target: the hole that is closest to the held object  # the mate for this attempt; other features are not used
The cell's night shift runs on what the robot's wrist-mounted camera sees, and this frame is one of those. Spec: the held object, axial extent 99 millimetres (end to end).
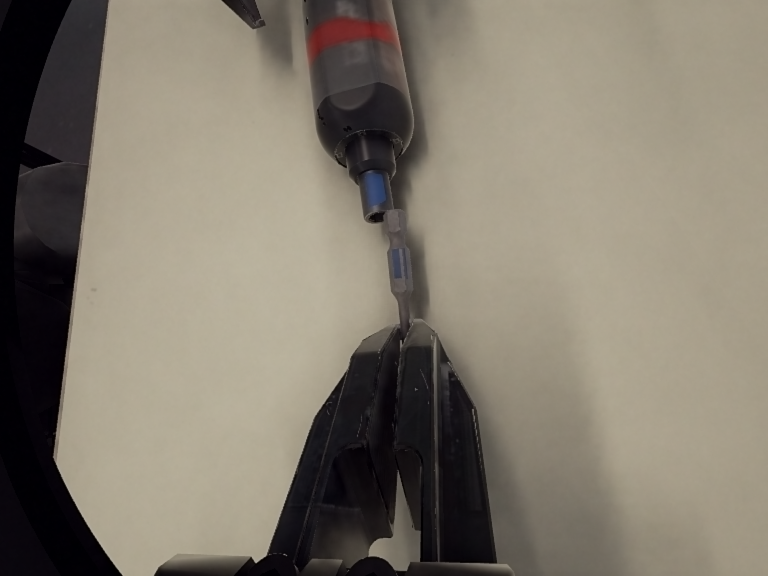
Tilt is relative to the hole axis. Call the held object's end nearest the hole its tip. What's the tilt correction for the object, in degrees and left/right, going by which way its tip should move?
3.2° left
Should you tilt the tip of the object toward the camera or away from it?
away
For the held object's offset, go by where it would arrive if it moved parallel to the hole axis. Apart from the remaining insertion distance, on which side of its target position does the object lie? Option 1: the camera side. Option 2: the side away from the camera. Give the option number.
1
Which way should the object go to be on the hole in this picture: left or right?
left
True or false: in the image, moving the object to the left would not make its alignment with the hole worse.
True
